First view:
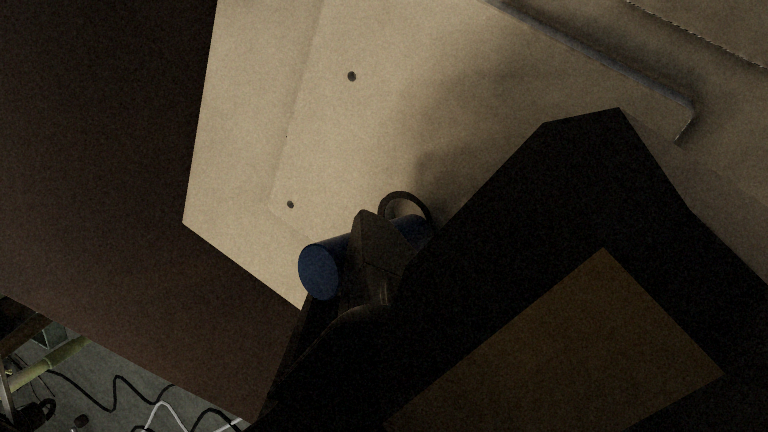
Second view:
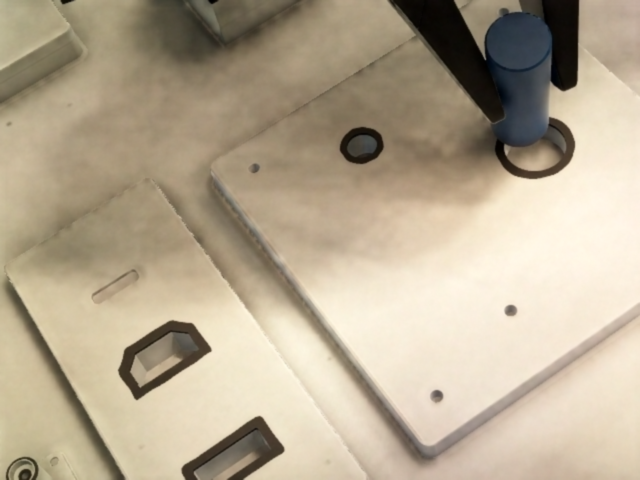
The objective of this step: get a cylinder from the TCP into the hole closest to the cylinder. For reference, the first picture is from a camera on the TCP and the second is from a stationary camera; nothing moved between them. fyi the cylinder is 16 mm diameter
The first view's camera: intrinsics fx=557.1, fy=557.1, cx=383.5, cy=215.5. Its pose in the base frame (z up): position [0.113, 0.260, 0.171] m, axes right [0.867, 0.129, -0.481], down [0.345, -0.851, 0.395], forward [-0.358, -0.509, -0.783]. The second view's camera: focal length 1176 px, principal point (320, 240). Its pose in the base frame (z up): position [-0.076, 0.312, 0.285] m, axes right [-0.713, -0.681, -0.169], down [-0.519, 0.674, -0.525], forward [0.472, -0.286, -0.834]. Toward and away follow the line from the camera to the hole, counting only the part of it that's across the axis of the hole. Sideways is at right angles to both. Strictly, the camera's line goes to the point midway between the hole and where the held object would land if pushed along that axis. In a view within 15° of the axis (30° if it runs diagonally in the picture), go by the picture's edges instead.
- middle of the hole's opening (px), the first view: (404, 220)
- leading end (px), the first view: (415, 236)
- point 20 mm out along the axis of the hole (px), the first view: (376, 245)
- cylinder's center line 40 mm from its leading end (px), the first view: (339, 264)
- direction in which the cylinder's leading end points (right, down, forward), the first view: [0.59, -0.17, 0.79]
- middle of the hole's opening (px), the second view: (535, 145)
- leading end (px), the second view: (519, 121)
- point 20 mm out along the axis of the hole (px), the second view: (533, 101)
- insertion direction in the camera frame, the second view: [0.17, 0.53, 0.83]
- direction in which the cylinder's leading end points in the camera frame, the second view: [0.17, 0.30, 0.94]
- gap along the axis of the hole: 4 mm
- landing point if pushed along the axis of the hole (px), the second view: (519, 130)
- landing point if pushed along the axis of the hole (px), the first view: (420, 231)
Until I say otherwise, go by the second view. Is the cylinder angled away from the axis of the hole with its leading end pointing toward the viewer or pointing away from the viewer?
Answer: away
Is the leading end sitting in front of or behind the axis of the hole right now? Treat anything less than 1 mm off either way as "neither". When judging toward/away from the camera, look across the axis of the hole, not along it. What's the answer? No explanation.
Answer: behind
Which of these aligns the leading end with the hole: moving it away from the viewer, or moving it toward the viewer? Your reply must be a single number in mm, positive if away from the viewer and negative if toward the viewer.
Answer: -6
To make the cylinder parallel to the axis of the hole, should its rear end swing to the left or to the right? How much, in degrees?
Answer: left, 1°
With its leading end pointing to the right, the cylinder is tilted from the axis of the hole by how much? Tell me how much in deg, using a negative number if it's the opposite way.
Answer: -1
